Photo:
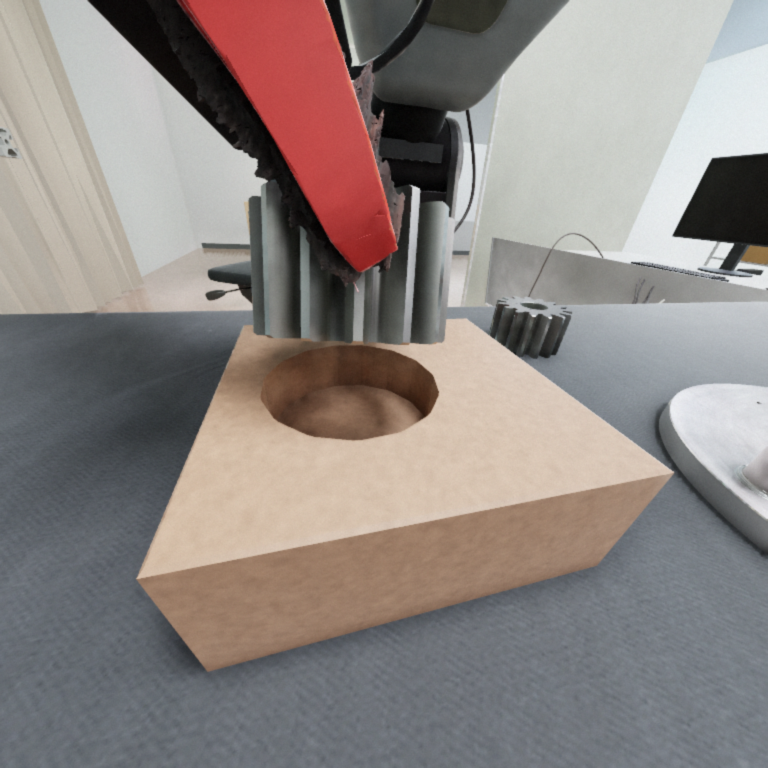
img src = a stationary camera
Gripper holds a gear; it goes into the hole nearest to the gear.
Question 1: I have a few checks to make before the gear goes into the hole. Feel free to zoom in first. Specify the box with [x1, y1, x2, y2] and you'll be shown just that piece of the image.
[230, 210, 520, 500]
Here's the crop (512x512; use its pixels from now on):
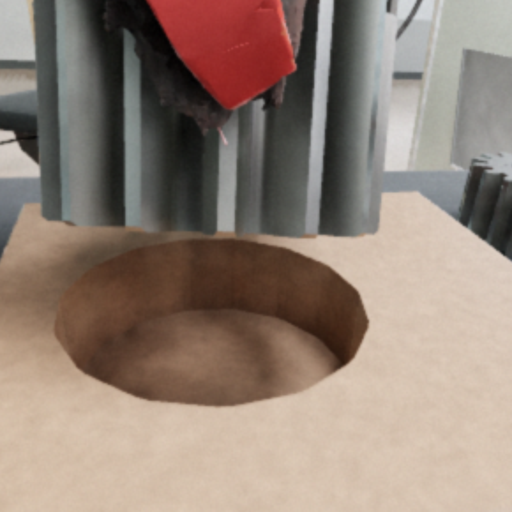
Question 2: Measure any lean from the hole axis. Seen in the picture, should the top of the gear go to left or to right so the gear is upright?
left
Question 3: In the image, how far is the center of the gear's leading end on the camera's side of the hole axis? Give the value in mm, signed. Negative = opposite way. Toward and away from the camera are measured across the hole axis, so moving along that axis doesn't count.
0.3
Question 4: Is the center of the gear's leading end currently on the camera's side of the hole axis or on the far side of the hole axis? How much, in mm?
0.3 mm to the camera's side
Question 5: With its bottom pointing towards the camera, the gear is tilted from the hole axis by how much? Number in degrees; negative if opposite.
20
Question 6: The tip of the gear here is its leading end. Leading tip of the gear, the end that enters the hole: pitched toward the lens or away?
Toward the lens
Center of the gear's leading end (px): [215, 224]
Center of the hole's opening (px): [216, 302]
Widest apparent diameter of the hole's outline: 314 px
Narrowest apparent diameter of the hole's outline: 167 px
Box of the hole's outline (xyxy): [54, 239, 367, 406]
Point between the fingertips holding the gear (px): [243, 151]
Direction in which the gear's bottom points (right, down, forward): [-0.05, 0.98, 0.20]
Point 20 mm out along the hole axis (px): [216, 166]
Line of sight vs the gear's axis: 87 deg
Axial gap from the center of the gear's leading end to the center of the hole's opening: 12.2 mm
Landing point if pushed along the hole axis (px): [215, 303]
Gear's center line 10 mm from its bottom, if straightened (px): [215, 149]
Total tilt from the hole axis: 20 deg
